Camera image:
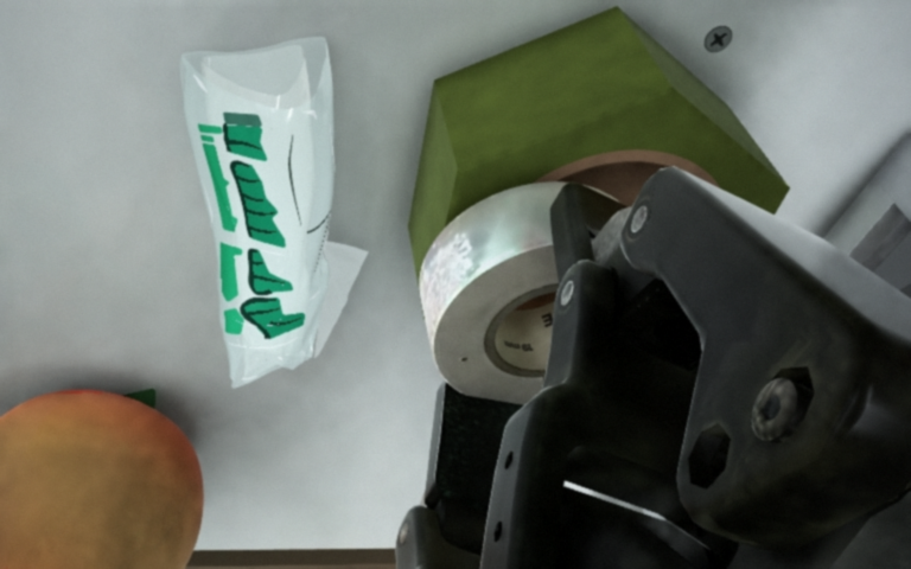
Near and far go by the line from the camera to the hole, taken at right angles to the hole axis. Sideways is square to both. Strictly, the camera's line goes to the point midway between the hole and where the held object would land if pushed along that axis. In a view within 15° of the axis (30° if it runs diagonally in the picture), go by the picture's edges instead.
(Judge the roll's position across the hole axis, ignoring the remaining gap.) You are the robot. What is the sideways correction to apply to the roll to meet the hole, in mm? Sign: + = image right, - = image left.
+17.2 mm

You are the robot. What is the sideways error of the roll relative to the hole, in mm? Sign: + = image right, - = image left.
-17.2 mm

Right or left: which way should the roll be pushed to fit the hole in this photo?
It should be pushed to the right.
